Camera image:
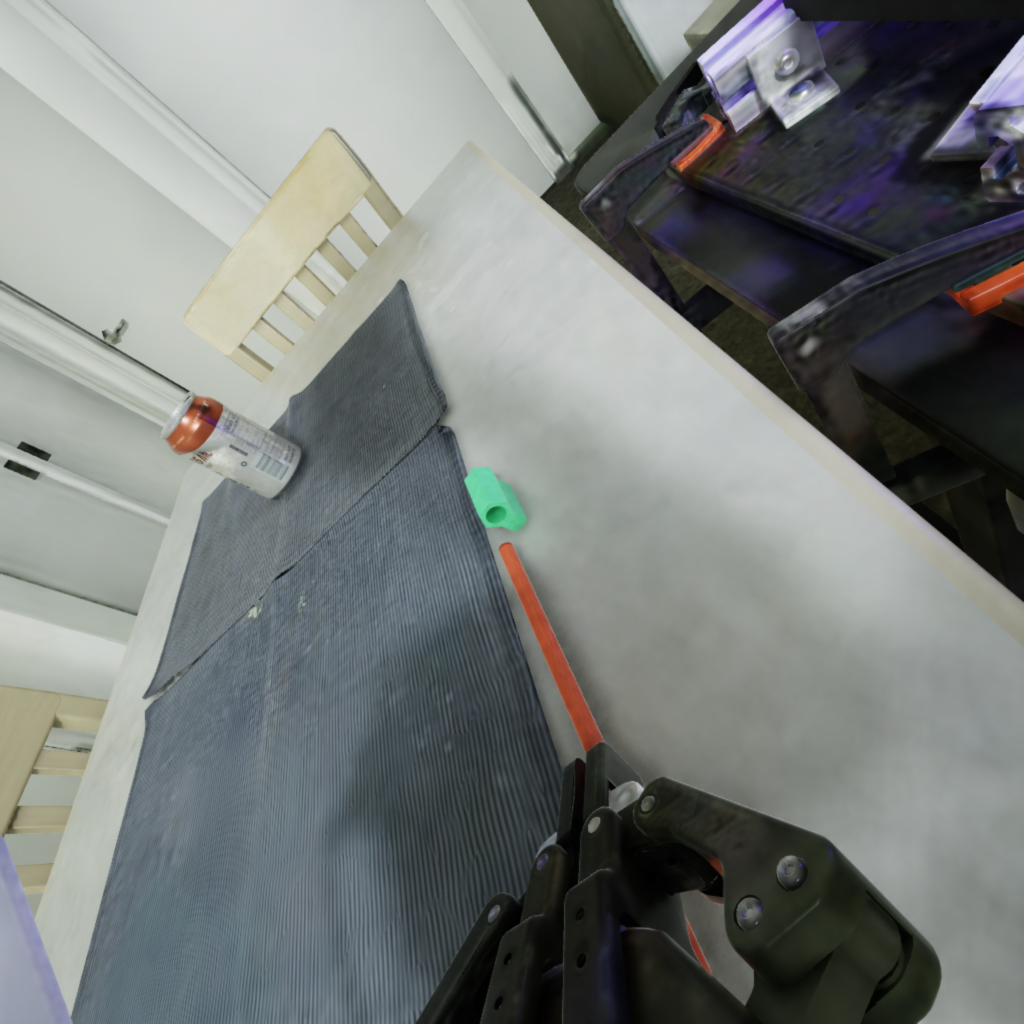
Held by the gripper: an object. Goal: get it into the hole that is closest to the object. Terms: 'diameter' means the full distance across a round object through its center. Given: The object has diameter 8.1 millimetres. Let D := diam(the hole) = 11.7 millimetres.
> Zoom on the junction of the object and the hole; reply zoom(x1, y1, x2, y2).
zoom(440, 480, 550, 590)
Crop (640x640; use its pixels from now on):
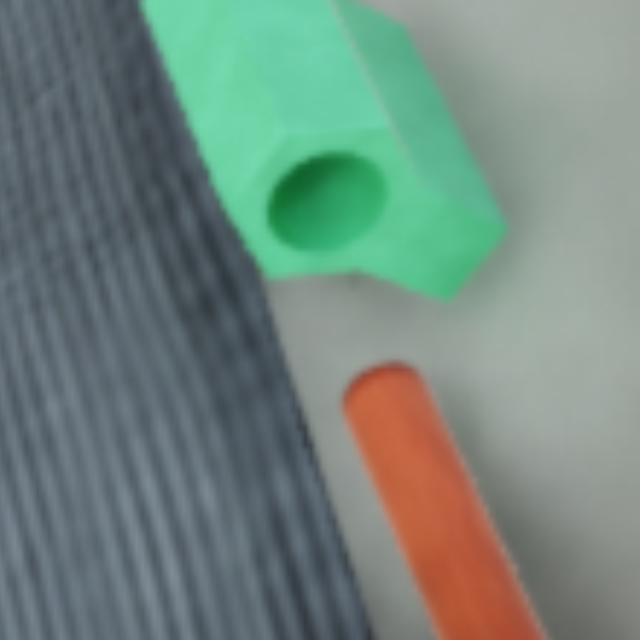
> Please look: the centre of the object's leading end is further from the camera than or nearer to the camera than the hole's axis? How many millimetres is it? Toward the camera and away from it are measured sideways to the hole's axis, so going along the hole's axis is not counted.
further, 5 mm
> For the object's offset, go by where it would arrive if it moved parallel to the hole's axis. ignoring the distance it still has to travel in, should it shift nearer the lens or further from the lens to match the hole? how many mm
nearer the lens, 5 mm
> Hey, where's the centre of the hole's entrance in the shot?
[327, 203]
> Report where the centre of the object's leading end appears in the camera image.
[382, 393]
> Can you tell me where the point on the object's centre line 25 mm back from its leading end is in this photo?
[469, 587]
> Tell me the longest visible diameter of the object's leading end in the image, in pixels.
91 px
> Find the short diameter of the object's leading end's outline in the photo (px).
64 px
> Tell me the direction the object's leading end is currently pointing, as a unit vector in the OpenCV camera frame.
[-0.30, -0.60, 0.74]
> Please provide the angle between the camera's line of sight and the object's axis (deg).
45°
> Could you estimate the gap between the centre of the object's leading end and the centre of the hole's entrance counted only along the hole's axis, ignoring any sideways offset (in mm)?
21 mm
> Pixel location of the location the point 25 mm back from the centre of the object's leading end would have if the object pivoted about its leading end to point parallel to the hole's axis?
[466, 587]
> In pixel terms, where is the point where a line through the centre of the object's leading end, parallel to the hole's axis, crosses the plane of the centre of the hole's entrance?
[321, 252]
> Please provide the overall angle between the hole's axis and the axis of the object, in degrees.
1°
